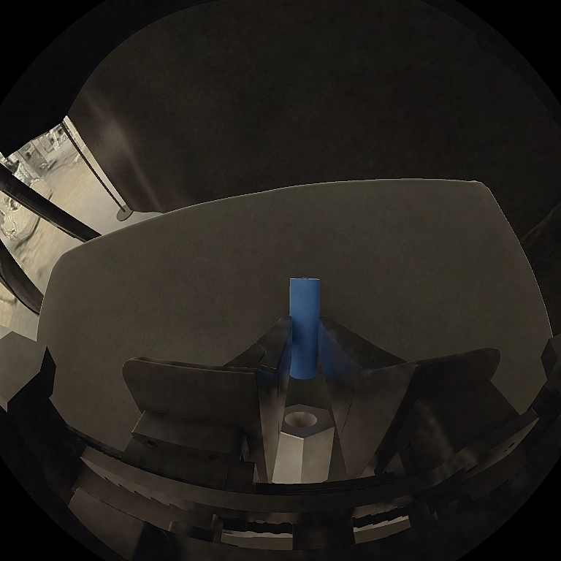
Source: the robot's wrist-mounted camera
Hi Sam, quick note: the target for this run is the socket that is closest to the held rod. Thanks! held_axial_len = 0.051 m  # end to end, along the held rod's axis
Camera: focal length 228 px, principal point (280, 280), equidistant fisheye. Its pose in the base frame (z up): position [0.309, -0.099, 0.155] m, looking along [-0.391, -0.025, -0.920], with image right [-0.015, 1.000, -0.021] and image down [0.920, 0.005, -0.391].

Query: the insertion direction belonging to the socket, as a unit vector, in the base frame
[0.94, 0.00, -0.34]
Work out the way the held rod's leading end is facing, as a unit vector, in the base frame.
[0.90, 0.00, -0.44]
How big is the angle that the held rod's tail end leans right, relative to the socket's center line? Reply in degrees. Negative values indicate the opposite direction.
0.3
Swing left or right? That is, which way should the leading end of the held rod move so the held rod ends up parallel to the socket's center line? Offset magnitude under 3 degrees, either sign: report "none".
none
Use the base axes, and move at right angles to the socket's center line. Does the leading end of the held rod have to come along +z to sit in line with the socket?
Yes
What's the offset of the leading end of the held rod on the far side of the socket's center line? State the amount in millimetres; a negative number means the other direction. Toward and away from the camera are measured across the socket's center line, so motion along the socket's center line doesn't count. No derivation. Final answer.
9.2
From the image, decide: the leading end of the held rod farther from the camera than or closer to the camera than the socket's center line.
Farther
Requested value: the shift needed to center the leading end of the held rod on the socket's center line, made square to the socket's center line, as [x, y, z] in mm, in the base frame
[3.1, -0.9, 8.6]
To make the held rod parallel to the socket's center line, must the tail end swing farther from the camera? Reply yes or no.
Yes
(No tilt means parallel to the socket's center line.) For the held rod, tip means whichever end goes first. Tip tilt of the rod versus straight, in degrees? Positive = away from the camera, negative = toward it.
+6.2°
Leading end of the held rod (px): (303, 375)
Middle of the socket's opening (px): (301, 419)
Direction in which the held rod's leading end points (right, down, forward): [0.00, 1.00, 0.05]
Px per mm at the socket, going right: 1.9
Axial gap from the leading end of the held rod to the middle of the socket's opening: 22.0 mm
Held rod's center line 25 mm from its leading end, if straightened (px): (304, 328)
